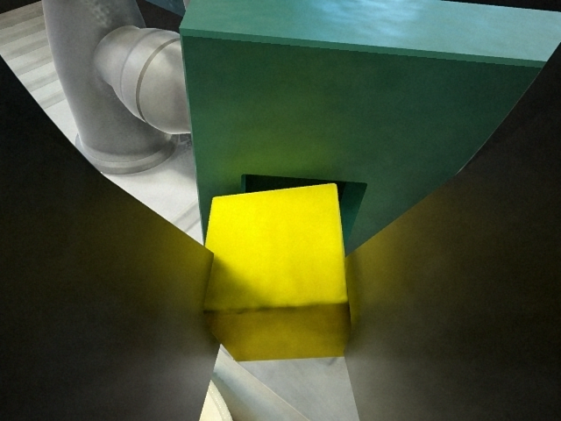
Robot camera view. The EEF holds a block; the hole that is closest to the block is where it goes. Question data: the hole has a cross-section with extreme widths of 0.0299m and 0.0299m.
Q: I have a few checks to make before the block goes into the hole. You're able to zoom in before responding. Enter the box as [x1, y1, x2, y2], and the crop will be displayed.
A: [150, 40, 460, 350]
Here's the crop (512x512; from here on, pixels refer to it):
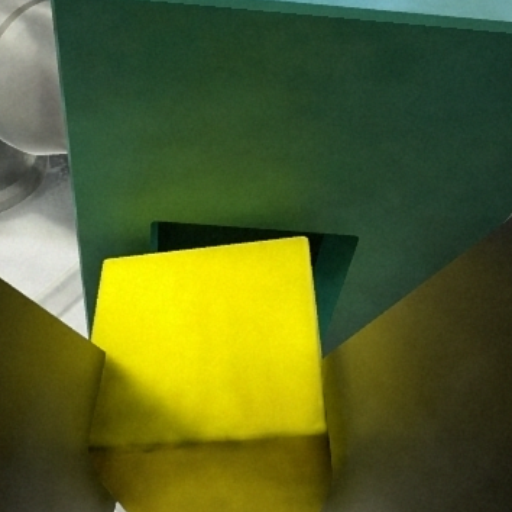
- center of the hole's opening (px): [244, 295]
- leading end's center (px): [221, 307]
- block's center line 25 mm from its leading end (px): [219, 459]
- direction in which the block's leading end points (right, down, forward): [0.01, -0.78, 0.63]
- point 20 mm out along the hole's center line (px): [245, 406]
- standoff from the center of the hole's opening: 3 mm
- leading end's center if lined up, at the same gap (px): [244, 308]
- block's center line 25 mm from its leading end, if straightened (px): [218, 456]
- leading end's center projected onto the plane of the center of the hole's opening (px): [221, 294]
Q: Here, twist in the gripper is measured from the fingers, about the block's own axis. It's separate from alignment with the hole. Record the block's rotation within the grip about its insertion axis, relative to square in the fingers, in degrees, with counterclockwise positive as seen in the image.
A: +10°
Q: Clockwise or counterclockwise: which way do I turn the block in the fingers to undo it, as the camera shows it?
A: clockwise
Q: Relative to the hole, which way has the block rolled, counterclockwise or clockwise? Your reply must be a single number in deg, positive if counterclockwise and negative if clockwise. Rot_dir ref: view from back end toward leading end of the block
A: 15
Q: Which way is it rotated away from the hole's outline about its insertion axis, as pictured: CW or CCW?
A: CCW
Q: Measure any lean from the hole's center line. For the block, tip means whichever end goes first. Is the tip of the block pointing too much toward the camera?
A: Yes
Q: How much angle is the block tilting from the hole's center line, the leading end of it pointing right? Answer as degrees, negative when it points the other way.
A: 0
